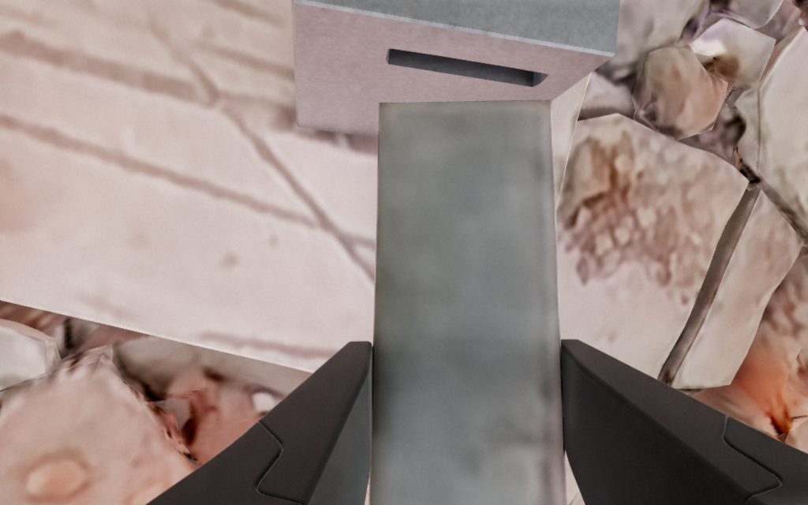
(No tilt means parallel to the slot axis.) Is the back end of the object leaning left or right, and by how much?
Right, 6°

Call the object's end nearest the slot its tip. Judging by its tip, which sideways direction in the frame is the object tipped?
Left

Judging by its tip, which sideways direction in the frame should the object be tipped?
Right

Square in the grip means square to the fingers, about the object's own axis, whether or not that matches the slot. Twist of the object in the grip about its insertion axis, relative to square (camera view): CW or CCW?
CCW

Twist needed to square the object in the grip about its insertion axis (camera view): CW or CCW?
CW

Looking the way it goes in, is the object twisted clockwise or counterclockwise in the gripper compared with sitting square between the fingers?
It's twisted counterclockwise in the gripper.

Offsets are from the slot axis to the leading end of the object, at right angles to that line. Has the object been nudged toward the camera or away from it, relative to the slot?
Toward it

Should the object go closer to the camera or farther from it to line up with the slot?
Farther

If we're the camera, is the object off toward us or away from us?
toward us

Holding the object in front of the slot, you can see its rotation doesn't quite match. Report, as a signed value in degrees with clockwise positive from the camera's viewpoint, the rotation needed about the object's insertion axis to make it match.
+13 degrees
